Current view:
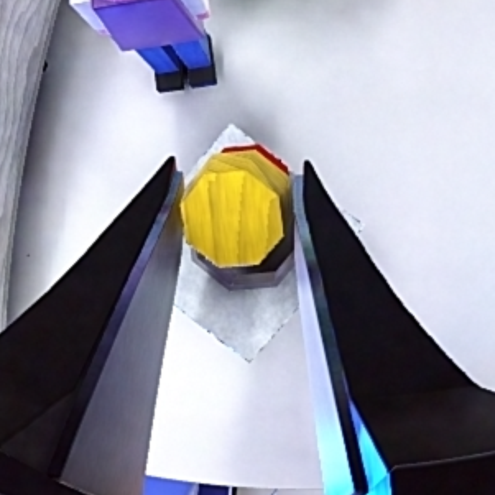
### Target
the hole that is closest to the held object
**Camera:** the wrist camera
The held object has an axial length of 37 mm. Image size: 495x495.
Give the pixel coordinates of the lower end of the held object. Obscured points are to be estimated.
(247, 185)

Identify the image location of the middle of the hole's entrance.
(246, 234)

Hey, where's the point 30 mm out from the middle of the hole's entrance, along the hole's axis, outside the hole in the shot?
(234, 243)

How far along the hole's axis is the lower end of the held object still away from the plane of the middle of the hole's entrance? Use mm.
Can't tell exactly when looking along the axis: roughly 0 to 15 mm. A side view would settle it.

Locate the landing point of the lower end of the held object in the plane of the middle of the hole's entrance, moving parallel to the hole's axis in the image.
(249, 186)

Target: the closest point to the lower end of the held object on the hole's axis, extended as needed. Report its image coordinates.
(244, 235)

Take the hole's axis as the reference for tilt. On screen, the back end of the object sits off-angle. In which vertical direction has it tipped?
Down

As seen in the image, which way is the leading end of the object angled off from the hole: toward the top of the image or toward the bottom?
top

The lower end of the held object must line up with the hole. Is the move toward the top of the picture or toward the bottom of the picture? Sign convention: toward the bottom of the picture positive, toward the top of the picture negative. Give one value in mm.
+12.8

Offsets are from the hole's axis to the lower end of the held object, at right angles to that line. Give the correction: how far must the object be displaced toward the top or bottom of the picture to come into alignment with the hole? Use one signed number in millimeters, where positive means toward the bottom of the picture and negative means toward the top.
+12.8 mm
